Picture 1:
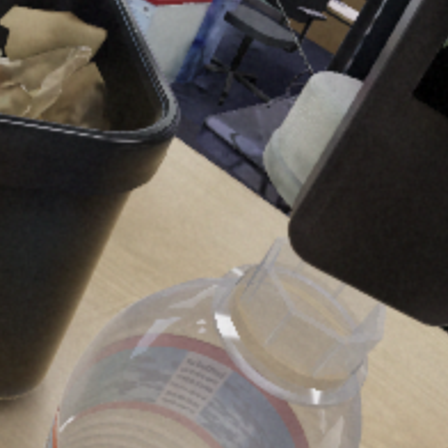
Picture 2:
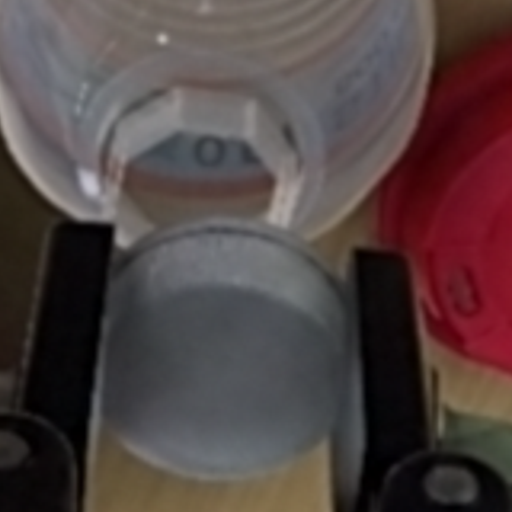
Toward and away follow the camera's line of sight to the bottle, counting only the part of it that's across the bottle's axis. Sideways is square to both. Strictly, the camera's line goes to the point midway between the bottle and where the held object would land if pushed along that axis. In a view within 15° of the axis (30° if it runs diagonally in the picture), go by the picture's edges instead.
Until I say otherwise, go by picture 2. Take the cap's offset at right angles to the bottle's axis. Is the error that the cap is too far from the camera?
Yes
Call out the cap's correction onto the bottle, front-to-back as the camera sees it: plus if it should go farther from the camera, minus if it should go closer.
-5.6 mm
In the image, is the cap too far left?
No
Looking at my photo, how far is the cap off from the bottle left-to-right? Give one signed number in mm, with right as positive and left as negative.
+3.3 mm
